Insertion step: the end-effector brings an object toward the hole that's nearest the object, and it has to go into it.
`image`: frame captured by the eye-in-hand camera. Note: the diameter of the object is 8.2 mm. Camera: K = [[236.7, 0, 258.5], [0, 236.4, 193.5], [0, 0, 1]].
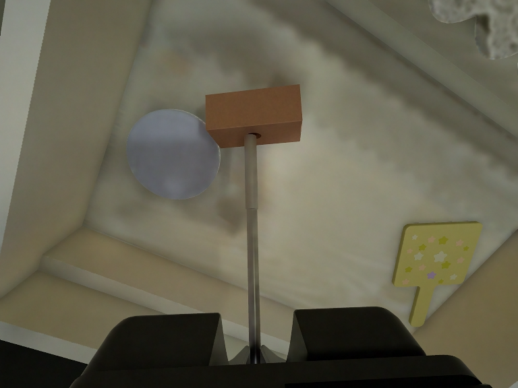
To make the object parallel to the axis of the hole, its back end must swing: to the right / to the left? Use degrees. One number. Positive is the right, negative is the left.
1
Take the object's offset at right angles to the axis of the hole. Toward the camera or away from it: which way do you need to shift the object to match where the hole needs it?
Away
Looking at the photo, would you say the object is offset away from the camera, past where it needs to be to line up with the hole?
No
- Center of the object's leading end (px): (250, 136)
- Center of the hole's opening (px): (253, 136)
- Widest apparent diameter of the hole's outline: 16 px
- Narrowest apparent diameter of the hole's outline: 6 px
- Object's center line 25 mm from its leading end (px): (251, 172)
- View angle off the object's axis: 66°
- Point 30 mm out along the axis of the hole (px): (255, 177)
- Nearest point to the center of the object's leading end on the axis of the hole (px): (253, 140)
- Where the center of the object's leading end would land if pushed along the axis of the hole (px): (250, 132)
